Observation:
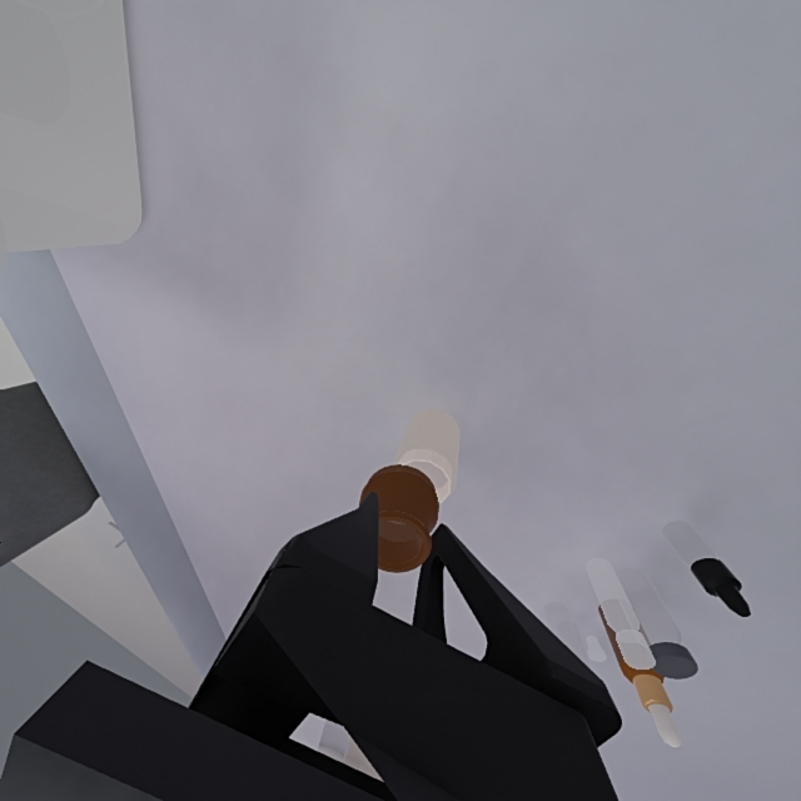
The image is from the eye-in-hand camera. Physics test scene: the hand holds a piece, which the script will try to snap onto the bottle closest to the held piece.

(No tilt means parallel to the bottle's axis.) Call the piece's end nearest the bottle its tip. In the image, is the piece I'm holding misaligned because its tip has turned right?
No
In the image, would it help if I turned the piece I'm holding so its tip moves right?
Yes
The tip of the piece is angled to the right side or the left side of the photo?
It is angled to the left side.
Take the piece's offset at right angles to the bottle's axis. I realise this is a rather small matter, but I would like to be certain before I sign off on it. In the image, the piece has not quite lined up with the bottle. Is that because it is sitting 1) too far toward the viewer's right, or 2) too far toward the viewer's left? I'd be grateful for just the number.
2
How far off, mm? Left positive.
9.7 mm
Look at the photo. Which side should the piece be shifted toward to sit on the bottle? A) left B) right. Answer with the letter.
B
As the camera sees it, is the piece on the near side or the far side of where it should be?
the near side
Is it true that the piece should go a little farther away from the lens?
Yes
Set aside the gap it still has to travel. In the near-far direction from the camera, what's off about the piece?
It's too near the camera.
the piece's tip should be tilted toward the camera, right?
yes
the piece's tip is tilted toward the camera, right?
no
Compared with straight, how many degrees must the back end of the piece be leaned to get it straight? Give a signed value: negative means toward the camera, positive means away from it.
+5°
